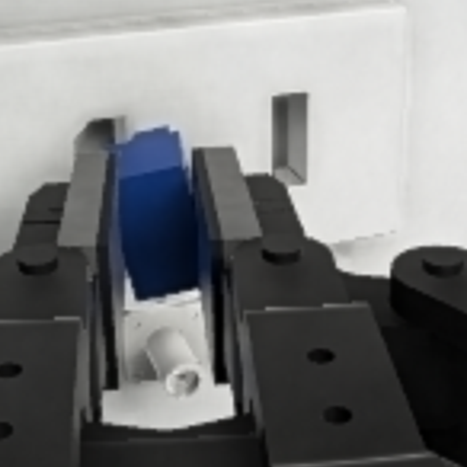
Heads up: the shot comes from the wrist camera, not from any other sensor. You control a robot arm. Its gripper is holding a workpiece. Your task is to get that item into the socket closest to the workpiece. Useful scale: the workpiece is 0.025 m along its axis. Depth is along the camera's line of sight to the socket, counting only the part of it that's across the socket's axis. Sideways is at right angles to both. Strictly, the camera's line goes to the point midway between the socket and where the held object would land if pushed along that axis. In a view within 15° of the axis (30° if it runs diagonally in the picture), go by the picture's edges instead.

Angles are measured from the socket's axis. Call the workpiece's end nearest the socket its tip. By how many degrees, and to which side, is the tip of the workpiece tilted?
12° to the right
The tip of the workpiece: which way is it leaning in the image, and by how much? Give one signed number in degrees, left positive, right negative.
-12°
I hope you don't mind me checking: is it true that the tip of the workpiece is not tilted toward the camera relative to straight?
Yes
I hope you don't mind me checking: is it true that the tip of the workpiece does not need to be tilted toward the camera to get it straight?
No
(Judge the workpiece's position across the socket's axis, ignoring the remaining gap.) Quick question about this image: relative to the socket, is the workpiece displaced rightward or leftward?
It's displaced rightward.
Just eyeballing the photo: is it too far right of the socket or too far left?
It's too far right.
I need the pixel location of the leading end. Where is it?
(156, 173)
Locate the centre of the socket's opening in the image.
(100, 167)
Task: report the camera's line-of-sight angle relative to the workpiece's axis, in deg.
22
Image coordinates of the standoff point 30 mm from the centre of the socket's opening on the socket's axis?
(138, 235)
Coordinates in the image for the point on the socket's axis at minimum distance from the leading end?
(113, 189)
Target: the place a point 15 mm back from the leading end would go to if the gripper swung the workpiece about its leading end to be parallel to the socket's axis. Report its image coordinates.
(179, 206)
